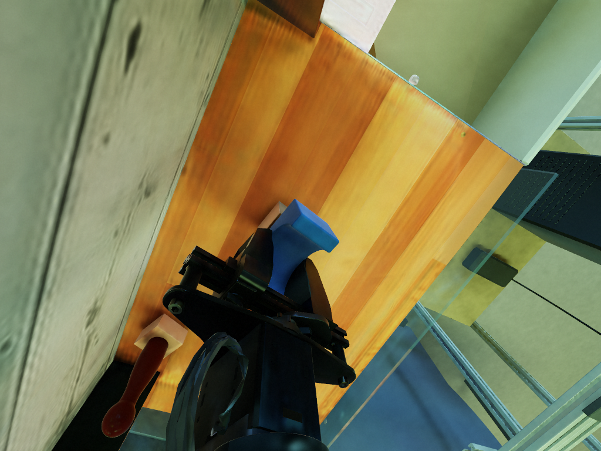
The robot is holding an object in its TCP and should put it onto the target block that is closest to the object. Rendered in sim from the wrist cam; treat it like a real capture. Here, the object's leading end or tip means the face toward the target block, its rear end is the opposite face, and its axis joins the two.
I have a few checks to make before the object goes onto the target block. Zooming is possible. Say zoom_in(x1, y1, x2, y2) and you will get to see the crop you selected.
zoom_in(190, 190, 350, 350)
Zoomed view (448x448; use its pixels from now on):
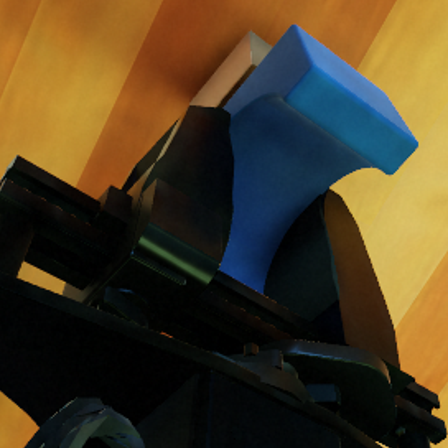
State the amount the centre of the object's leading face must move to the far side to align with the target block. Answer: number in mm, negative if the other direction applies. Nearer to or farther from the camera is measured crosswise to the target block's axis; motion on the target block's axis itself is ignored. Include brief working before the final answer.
Leading end at (261, 152), target block at (260, 137)
Gap along the axis ≈ 13.0 mm
Pushed straight on, it lands at (259, 130)
Its miss has a component of 7.3 px to the near side
Scale that way ≈ 3.52 px/mm
Offset = 7.3 / 3.52 = 2.1 mm
Final answer: 2.1
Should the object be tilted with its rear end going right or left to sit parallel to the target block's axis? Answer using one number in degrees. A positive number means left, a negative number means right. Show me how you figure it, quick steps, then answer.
Leading end at (261, 152)
20 mm back along its center line: (271, 193)
If it were straight, that would be at (264, 192)
The difference has a component of 7.3 px right
At about 4.63 px/mm, that's 7.3 / 4.63 = 1.6 mm
Its rear end leans asin(1.6 / 20) = 5° that way, so its leading end points left
Final answer: 5
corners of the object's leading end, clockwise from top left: (293, 21), (386, 93), (233, 266), (136, 210)
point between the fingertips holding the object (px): (244, 185)
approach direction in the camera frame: [-0.09, -0.37, 0.93]
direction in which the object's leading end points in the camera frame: [-0.17, -0.38, 0.91]
